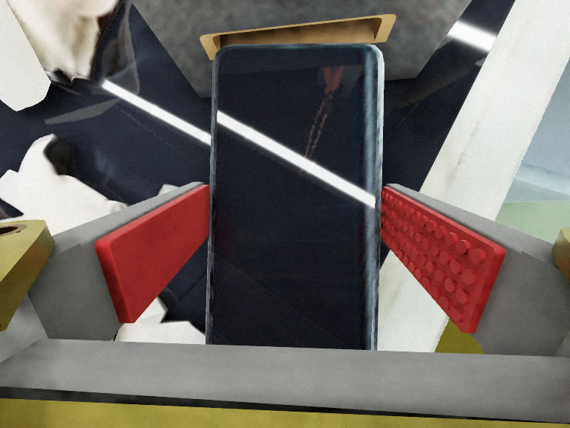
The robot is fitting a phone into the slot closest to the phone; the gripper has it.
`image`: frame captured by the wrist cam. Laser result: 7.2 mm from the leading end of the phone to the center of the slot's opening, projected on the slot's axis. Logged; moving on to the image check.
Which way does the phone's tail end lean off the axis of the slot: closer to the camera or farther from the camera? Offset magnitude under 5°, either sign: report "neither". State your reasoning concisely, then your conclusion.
Leading end at (297, 50)
50 mm back along its center line: (294, 155)
If it were straight, that would be at (303, 153)
The difference has a component of 2.4 px farther from the camera
At about 0.85 px/mm, that's 2.4 / 0.85 = 2.8 mm
Its tail end leans asin(2.8 / 50) = 3° that way, so its leading end points closer to the camera
So: neither
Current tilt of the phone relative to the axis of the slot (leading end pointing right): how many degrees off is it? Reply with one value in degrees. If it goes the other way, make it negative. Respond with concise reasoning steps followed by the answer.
Leading end at (297, 50)
50 mm back along its center line: (294, 155)
If it were straight, that would be at (303, 153)
The difference has a component of 8.9 px left
At about 2.23 px/mm, that's 8.9 / 2.23 = 4.0 mm
Its tail end leans asin(4.0 / 50) = 5° that way, so its leading end points right
So: +5
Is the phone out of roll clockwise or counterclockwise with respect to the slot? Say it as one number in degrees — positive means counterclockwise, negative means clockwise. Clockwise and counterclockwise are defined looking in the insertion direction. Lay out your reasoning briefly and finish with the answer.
Across its leading end, its midline runs from (224, 51) to (371, 49)
Matched to the slot, that would run from (225, 53) to (372, 48)
So it's rolled about 1° clockwise
So: -1
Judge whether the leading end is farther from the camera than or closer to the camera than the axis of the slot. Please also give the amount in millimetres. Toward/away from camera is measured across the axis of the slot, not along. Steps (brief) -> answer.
Leading end at (297, 50), slot at (295, 38)
Gap along the axis ≈ 7.2 mm
Pushed straight in, it lands at (296, 37)
Its miss has a component of 1.5 px closer to the camera
Scale that way ≈ 1.92 px/mm
Offset = 1.5 / 1.92 = 0.8 mm
So: 0.8 mm closer
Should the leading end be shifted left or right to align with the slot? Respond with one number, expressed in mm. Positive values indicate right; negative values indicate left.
-0.3
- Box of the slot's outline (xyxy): [210, 16, 383, 57]
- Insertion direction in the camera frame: [-0.05, -0.99, 0.11]
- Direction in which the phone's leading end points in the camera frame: [0.02, -1.00, 0.05]
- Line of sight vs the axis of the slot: 45°
